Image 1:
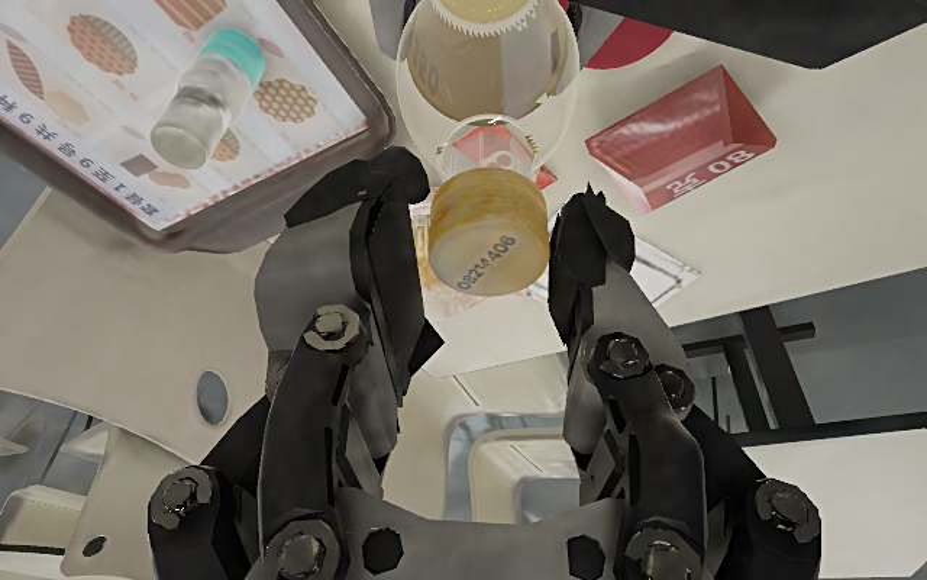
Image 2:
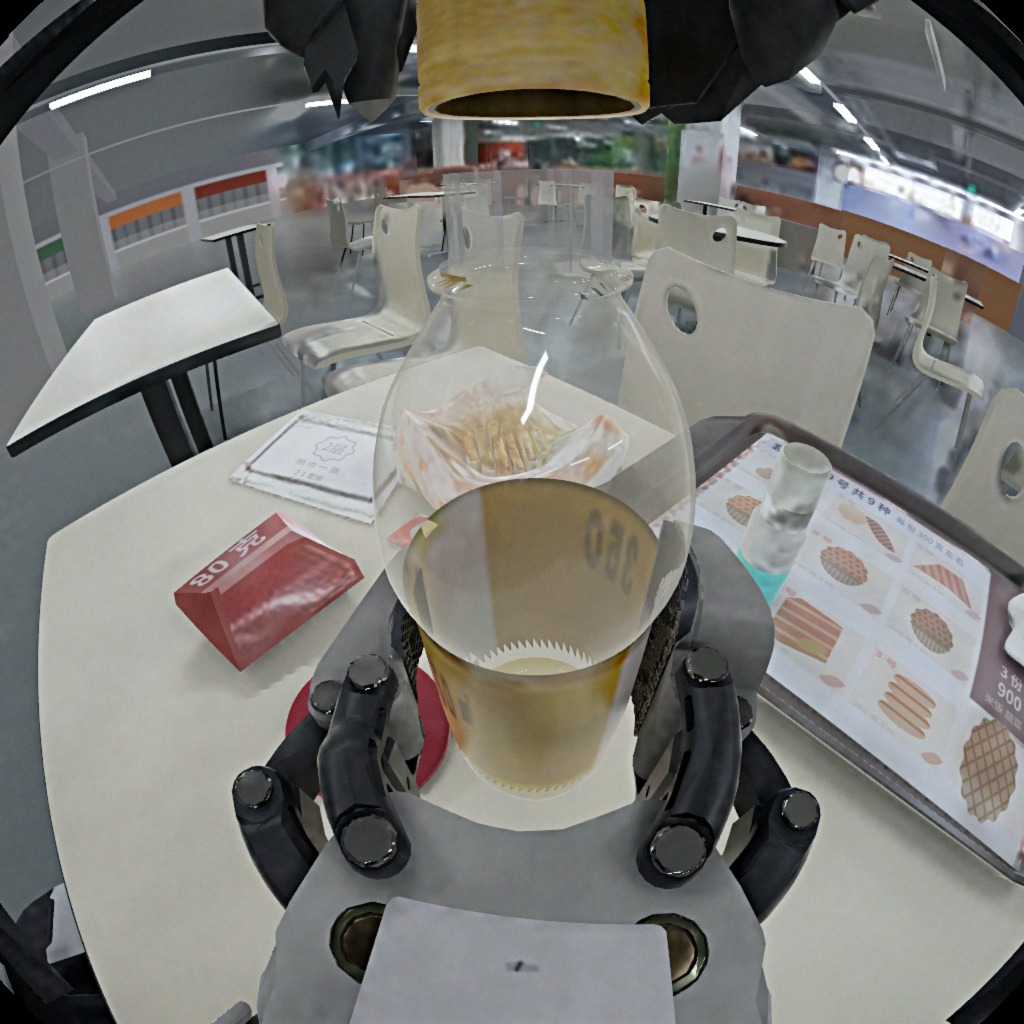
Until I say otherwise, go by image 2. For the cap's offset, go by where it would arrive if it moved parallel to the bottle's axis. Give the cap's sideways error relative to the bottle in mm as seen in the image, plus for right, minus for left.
+1.2 mm
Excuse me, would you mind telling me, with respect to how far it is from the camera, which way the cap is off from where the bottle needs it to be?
Too near the camera
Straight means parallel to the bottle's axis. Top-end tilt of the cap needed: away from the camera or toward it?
The top end needs tilting 2° toward the camera.
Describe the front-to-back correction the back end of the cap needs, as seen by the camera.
Leaning toward the camera
